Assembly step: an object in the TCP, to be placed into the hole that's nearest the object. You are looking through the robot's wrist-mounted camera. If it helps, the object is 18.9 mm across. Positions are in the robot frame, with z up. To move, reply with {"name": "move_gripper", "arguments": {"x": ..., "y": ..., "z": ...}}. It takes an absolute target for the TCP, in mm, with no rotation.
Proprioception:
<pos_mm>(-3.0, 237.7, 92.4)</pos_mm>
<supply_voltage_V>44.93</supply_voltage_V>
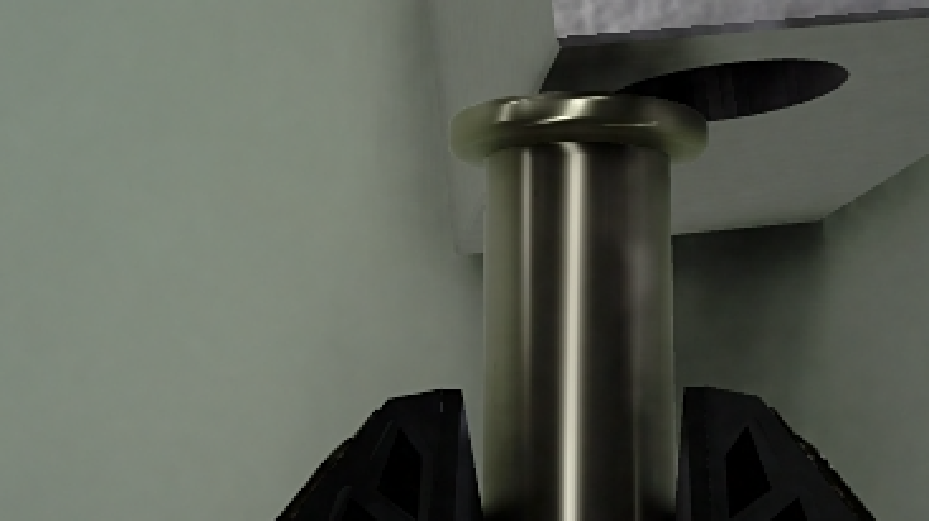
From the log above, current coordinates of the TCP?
(-3.0, 237.7, 92.4)

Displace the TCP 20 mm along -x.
{"name": "move_gripper", "arguments": {"x": -23.0, "y": 237.7, "z": 92.4}}

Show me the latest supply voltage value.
44.93 V
